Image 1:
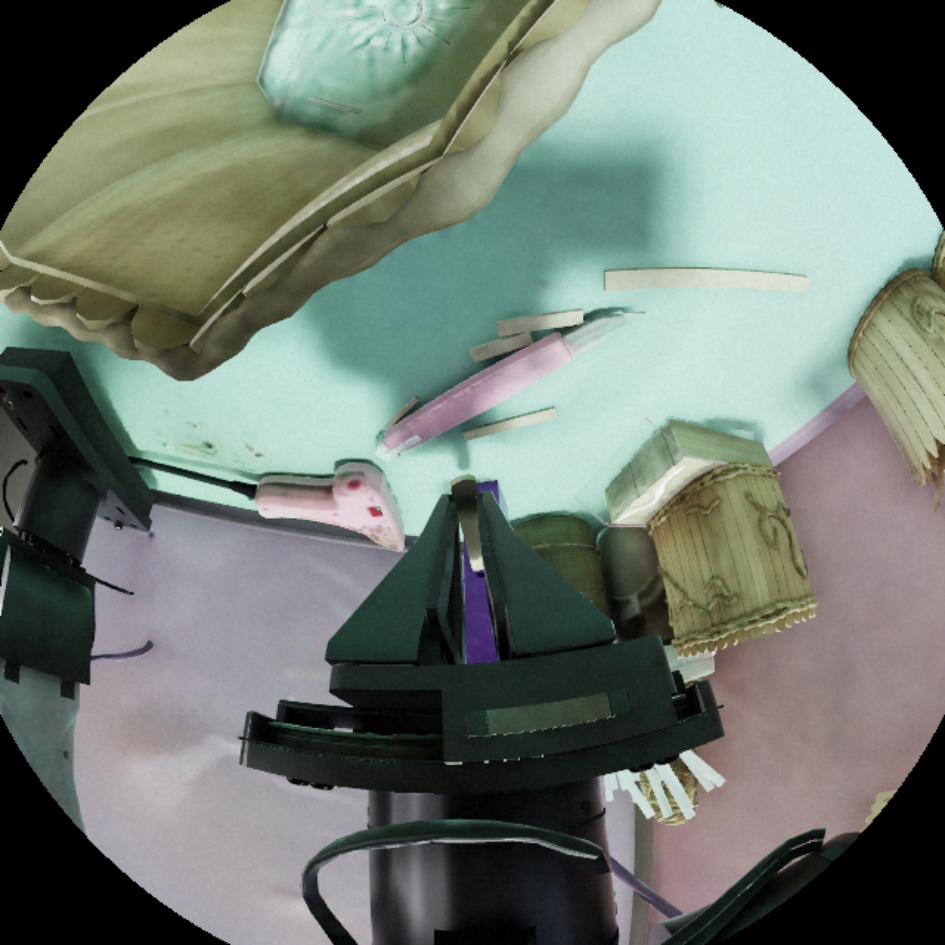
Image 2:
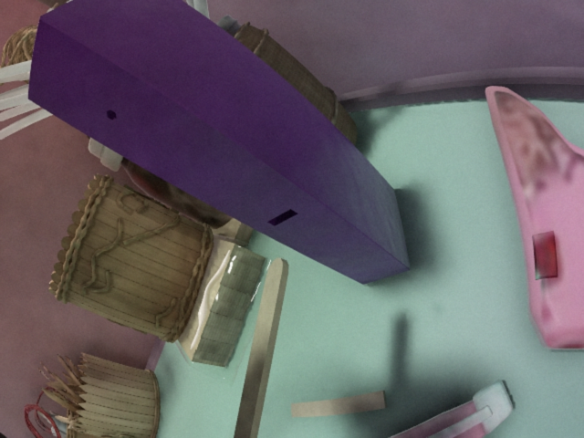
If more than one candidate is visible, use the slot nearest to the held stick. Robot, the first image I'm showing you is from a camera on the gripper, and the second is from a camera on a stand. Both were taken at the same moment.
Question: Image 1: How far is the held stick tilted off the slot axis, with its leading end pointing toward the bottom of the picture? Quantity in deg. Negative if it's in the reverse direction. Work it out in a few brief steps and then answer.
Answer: Leading end at [480, 568]
50 mm back along its center line: [474, 541]
If it were straight, that would be at [458, 540]
The difference has a component of 1.2 px toward the bottom of the picture
At about 1.89 px/mm, that's 1.2 / 1.89 = 0.6 mm
Its rear end leans asin(0.6 / 50) = 1° that way, so its leading end points toward the top of the picture
=> -1

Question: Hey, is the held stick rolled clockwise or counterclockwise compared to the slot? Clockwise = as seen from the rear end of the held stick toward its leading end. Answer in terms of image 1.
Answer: counterclockwise

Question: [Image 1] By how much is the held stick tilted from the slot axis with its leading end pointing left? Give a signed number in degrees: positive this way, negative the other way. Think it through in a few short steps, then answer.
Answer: Leading end at [480, 568]
50 mm back along its center line: [474, 541]
If it were straight, that would be at [458, 540]
The difference has a component of 15.7 px right
At about 1.97 px/mm, that's 15.7 / 1.97 = 8.0 mm
Its rear end leans asin(8.0 / 50) = 9° that way, so its leading end points left
=> +9

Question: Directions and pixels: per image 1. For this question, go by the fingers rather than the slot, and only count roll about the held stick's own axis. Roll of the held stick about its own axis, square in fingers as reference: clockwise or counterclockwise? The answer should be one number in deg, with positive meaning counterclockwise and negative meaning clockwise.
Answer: +10
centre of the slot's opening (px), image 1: [485, 574]
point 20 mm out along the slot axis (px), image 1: [478, 566]
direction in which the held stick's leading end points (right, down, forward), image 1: [0.07, 0.51, 0.86]
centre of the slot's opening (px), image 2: [282, 217]
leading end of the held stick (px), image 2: [279, 258]
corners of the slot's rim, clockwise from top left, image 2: [267, 221], [290, 208], [298, 213], [274, 226]
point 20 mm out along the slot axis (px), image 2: [277, 276]
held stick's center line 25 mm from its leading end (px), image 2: [262, 344]
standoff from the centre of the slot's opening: 14.4 mm
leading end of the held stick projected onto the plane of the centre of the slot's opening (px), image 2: [283, 217]
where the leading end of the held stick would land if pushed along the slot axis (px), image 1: [484, 574]

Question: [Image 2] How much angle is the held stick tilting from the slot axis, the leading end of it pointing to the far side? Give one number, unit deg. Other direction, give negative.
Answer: -6

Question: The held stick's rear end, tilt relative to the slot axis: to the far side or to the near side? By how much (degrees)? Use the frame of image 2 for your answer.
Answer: 6 deg to the far side
